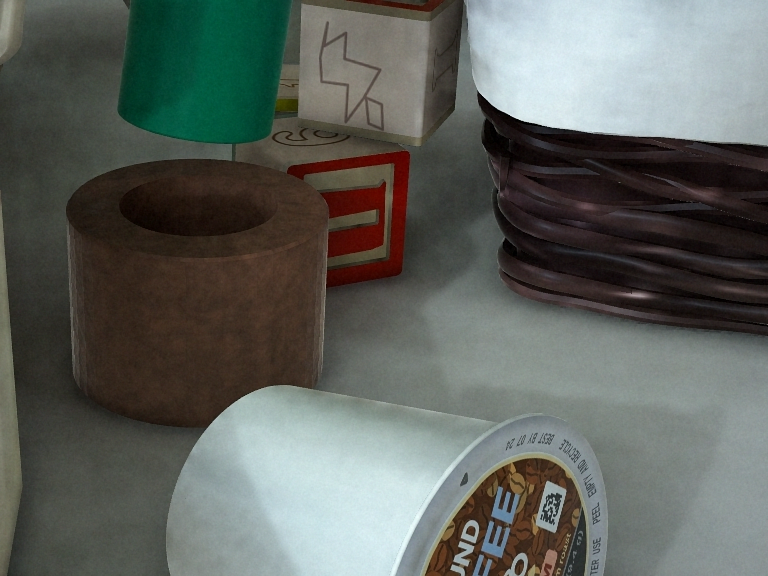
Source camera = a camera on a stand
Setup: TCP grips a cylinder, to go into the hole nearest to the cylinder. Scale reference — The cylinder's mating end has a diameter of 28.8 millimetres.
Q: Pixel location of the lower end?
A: (194, 121)

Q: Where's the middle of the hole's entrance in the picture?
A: (199, 204)

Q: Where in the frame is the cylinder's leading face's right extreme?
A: (272, 132)

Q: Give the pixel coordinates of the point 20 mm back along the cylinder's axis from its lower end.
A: (209, 13)

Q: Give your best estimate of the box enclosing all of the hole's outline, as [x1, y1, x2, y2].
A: [119, 175, 277, 236]

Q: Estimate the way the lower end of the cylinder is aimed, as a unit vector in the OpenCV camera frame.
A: [-0.17, 0.92, 0.34]

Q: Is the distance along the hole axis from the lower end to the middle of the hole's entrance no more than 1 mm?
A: No

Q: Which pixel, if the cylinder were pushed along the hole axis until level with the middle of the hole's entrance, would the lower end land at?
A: (194, 204)

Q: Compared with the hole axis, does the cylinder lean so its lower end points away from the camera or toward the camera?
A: Toward

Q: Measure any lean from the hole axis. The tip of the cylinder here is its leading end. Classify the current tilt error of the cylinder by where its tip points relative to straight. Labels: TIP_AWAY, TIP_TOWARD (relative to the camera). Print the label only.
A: TIP_TOWARD

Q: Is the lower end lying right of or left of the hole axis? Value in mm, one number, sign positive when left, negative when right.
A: 0.8

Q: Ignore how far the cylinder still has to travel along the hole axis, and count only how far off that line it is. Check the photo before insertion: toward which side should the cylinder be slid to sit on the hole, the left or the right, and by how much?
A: The right, 0.8 mm

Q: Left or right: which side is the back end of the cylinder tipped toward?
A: Right
